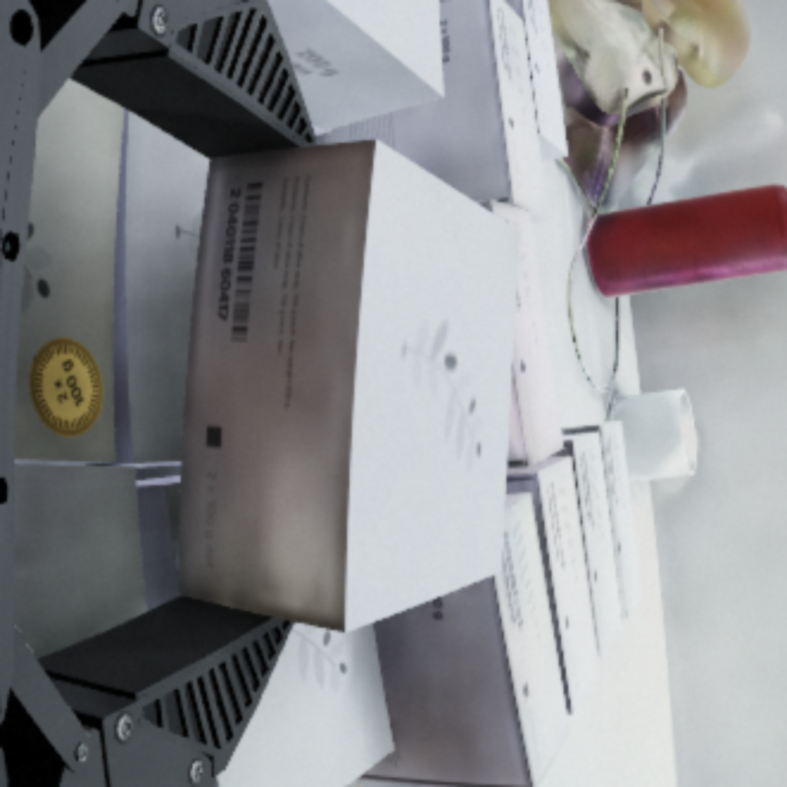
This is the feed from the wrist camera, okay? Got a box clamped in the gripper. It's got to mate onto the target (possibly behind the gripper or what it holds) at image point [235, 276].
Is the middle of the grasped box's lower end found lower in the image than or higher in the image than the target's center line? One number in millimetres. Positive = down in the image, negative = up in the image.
32.8

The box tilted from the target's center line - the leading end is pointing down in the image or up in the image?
up

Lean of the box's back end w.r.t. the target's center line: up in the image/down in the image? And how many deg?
down, 9.0°

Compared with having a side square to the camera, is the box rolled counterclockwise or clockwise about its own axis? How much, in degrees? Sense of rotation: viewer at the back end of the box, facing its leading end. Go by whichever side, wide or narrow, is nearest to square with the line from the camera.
clockwise, 1.5°

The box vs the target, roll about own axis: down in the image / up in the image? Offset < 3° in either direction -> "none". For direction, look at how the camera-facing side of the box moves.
none

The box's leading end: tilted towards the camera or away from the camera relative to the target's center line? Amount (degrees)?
away, 1.7°

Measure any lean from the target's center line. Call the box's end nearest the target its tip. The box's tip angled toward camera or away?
away
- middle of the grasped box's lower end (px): (294, 385)
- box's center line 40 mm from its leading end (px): (424, 392)
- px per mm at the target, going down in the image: 3.5
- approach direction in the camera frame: [-0.95, 0.14, 0.29]
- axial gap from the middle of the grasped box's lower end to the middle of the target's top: 15.7 mm
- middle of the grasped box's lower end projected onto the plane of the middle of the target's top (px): (250, 392)
